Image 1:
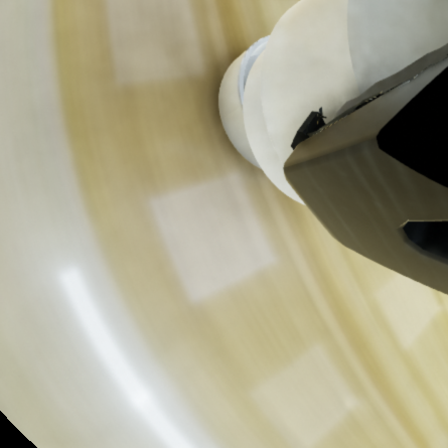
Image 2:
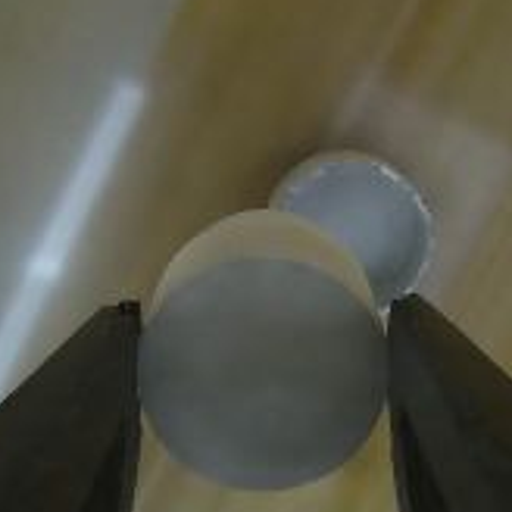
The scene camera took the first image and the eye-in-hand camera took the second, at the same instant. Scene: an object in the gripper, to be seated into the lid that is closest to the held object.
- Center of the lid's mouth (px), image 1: [300, 97]
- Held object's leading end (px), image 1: [323, 118]
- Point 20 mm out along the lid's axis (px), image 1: [360, 63]
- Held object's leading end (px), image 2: [264, 292]
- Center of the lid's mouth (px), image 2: [351, 243]
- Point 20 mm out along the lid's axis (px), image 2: [374, 285]
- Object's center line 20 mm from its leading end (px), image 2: [263, 361]
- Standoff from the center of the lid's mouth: 21 mm
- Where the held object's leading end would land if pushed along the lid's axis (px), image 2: [256, 246]
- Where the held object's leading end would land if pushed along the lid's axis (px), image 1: [257, 149]

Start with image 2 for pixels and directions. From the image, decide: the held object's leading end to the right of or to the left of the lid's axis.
Left

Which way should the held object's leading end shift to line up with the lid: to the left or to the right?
Right

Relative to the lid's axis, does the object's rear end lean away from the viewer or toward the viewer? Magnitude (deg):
Away, 1°

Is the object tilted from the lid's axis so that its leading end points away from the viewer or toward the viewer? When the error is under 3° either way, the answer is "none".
none

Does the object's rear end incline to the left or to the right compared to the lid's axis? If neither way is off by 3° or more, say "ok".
Left

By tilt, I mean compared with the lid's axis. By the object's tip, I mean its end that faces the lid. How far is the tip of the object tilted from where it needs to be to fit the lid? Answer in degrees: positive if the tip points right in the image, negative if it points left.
+5°
